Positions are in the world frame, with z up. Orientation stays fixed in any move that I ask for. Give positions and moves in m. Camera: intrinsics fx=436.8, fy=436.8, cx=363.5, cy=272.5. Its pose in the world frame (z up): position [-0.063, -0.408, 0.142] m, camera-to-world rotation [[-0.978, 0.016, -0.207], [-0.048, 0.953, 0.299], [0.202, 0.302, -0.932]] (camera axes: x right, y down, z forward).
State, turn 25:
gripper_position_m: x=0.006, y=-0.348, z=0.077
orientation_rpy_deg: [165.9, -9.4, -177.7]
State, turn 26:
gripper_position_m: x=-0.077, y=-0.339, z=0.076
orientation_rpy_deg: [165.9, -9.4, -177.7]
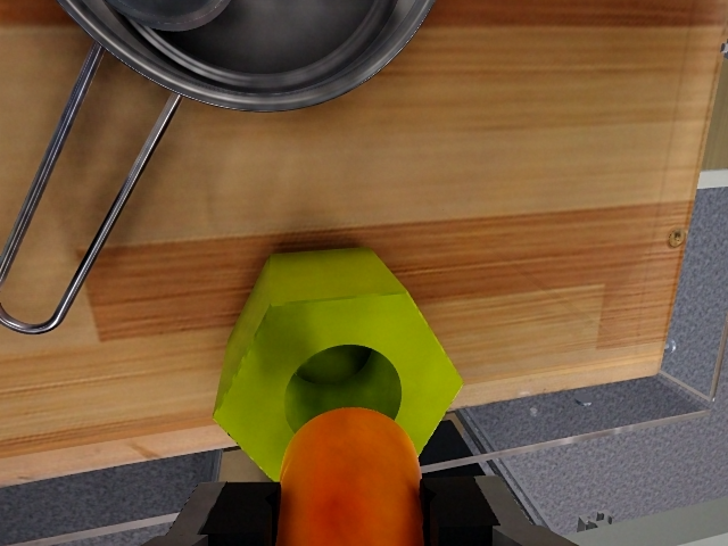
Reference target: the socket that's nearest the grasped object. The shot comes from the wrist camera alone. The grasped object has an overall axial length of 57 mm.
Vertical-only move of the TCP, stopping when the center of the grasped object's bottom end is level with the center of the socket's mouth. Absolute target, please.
x=-0.077, y=-0.339, z=0.057
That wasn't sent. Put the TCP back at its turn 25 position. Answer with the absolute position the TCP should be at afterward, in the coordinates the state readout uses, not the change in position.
x=0.006, y=-0.348, z=0.077
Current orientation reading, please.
[165.9, -9.4, -177.7]
